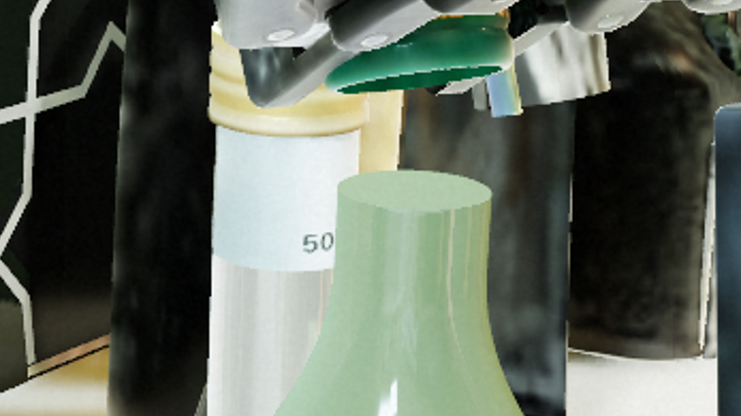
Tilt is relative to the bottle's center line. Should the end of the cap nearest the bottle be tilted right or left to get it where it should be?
left

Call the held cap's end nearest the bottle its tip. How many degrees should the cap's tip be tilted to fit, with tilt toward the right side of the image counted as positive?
-10°

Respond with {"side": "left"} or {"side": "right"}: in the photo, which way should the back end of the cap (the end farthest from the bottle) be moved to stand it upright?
{"side": "right"}

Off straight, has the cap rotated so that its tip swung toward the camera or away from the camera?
Toward the camera
